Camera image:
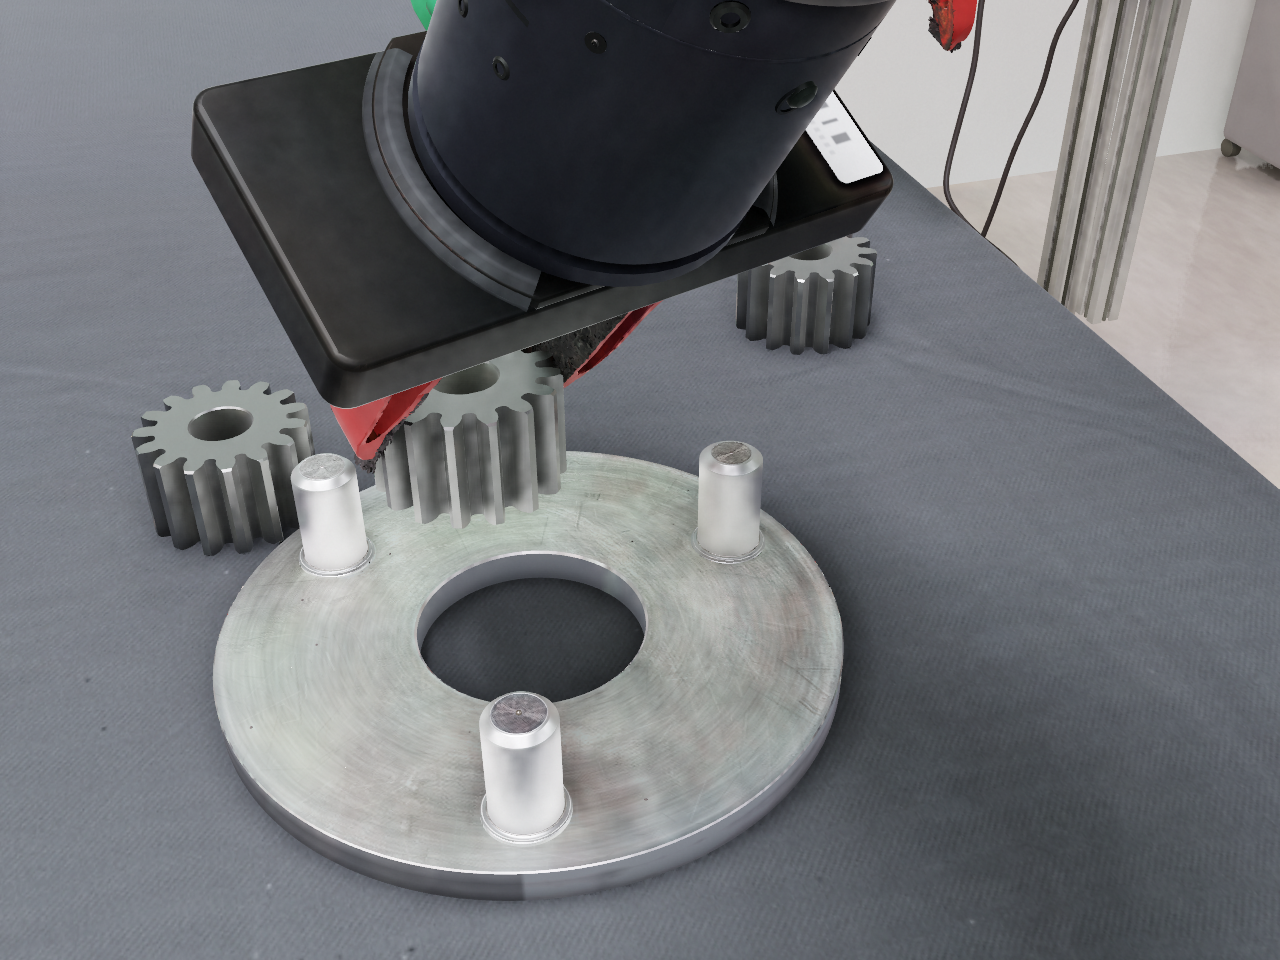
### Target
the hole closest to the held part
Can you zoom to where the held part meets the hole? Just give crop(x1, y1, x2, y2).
crop(250, 330, 740, 820)
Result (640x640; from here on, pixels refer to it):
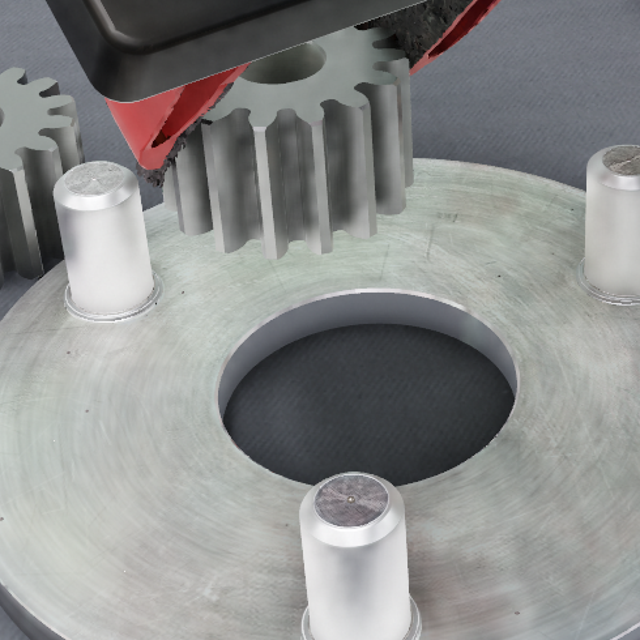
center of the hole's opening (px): (368, 382)
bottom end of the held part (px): (289, 187)
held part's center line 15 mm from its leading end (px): (283, 113)
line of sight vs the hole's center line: 49 deg
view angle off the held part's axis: 56 deg
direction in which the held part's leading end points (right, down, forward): [0.00, 0.83, 0.56]
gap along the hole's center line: 25.8 mm
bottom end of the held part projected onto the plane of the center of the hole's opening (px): (300, 305)
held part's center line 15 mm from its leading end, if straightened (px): (282, 113)

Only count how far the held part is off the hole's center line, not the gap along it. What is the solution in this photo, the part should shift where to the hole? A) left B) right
B

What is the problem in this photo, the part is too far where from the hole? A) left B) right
A

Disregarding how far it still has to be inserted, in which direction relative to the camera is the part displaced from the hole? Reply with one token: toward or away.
away

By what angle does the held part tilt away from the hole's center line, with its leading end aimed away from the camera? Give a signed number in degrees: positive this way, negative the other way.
-1
